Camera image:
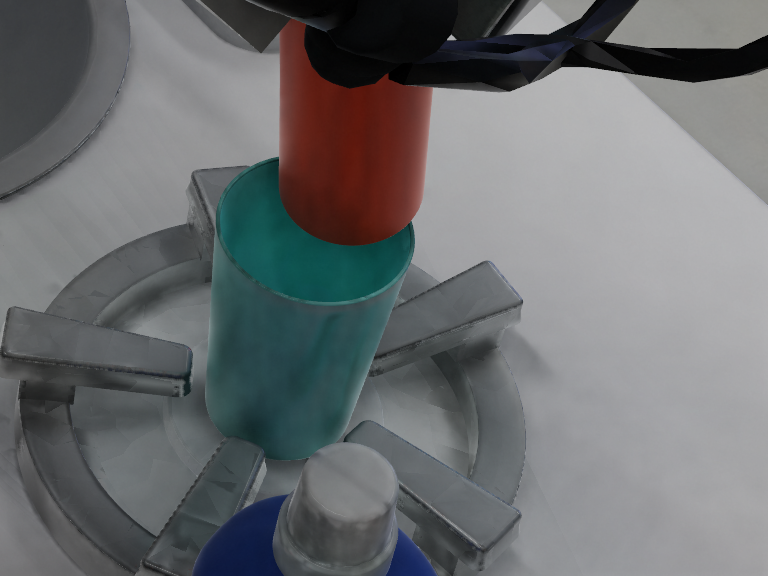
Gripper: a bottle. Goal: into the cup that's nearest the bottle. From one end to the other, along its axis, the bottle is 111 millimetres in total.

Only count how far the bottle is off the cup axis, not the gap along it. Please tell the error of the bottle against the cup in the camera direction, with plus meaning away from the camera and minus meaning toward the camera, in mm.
+11.0 mm
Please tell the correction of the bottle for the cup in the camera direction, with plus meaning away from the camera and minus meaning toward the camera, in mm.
-11.0 mm
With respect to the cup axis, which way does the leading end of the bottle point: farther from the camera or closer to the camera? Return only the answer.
Farther
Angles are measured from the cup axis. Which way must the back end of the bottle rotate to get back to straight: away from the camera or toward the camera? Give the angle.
Away from the camera, 9.0°
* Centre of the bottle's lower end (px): [351, 186]
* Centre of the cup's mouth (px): [316, 227]
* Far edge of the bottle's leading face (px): [363, 128]
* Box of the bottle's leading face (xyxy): [278, 127, 424, 246]
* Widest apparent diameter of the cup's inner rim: 192 px
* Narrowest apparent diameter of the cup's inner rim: 139 px
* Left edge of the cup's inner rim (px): [221, 206]
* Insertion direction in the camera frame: [-0.17, 0.65, 0.74]
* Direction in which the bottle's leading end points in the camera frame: [-0.03, 0.55, 0.83]
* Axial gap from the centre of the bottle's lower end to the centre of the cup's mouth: 5.1 mm
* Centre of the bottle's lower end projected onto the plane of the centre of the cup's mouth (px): [348, 200]
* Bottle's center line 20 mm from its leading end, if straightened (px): [365, 127]
